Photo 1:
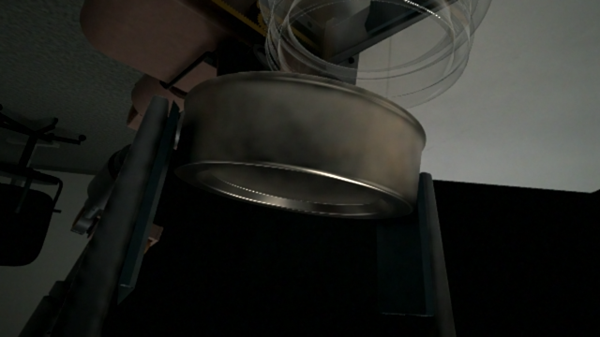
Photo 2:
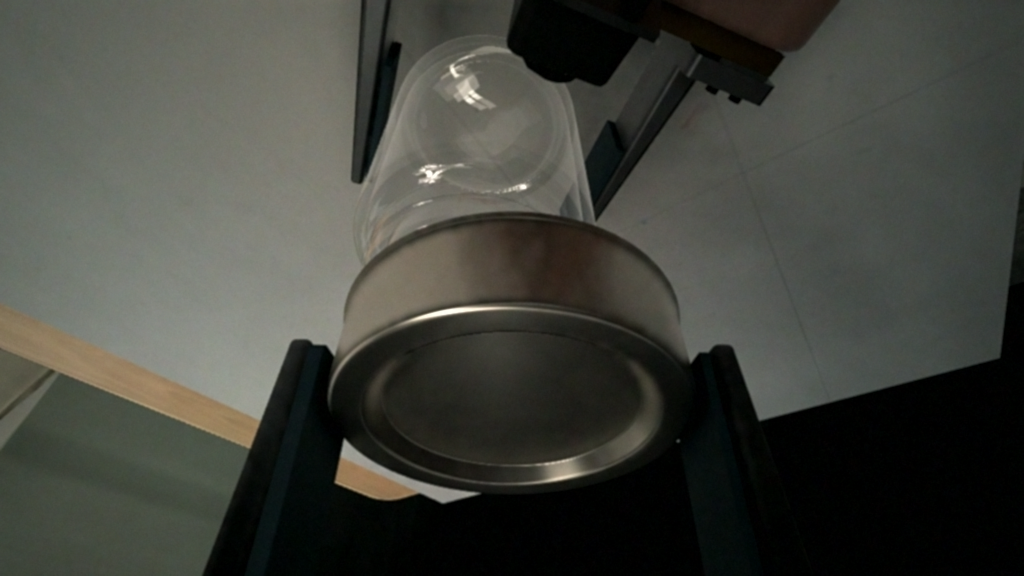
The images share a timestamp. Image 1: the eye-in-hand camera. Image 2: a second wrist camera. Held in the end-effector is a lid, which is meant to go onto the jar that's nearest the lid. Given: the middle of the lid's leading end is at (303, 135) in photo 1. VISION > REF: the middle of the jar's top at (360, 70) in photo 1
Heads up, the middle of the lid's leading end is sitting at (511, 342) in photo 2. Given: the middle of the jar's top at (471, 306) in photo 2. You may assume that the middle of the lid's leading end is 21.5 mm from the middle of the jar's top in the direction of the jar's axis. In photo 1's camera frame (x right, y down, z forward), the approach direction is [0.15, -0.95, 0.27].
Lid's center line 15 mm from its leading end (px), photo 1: (295, 180)
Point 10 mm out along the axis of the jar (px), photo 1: (356, 98)
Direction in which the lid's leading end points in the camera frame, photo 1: [0.16, -0.95, 0.25]
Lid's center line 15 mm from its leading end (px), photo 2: (511, 400)
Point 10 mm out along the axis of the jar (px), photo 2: (469, 335)
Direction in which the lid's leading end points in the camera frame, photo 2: [0.00, -0.71, 0.70]
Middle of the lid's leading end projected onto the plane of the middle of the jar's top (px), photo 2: (511, 275)
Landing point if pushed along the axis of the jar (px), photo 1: (312, 76)
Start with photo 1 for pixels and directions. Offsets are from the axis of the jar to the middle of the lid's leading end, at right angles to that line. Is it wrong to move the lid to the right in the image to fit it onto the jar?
No
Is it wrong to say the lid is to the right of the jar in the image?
Yes
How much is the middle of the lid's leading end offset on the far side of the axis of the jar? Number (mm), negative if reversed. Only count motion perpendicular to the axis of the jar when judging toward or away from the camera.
+7
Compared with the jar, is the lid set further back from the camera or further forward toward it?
Further back
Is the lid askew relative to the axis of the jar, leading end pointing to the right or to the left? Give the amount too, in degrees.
0.4° right
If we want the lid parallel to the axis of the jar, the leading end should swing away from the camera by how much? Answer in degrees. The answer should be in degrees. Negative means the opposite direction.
+1.2
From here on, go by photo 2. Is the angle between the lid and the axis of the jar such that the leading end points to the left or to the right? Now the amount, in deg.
0.2° right
